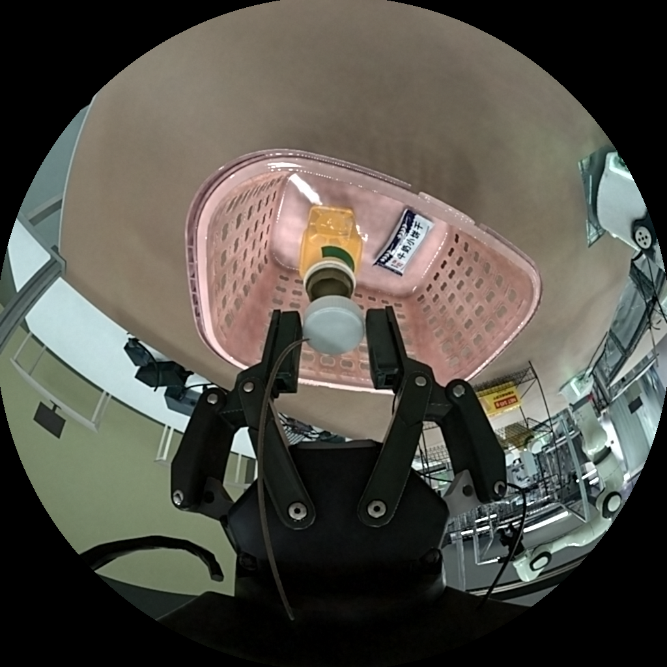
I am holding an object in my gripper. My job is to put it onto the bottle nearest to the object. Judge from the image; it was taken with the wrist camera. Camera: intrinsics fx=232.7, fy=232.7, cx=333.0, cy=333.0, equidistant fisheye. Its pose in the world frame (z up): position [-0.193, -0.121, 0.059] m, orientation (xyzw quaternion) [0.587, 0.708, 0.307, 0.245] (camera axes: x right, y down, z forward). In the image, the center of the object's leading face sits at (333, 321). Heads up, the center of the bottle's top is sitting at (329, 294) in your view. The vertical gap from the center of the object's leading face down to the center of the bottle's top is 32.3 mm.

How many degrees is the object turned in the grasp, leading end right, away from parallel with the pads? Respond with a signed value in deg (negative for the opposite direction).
1

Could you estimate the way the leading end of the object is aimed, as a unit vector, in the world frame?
[0.09, 0.03, -1.00]

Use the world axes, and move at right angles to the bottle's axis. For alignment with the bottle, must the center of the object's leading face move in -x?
No

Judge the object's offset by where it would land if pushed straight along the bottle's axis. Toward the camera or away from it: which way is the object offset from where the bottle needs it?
Toward

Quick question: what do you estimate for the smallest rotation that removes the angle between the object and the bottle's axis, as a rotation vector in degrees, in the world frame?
[-2, 5, 0]

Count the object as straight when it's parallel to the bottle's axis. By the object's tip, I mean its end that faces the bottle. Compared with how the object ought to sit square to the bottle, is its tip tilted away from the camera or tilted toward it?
Away from the camera

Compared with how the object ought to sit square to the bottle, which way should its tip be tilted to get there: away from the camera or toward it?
Toward it

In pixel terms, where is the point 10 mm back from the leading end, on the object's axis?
(333, 331)

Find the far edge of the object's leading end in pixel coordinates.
(333, 343)

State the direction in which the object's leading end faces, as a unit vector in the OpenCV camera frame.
[0.00, -0.66, 0.75]

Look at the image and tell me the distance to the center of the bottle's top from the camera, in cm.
17.6 cm

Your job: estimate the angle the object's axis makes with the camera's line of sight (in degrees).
38

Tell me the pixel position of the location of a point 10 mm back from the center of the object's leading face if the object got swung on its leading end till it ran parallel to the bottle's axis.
(333, 332)

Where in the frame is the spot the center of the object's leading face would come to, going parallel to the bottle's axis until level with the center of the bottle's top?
(332, 291)

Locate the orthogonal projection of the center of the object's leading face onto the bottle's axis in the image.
(329, 324)

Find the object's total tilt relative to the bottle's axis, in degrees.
5

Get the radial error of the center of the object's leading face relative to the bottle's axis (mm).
4
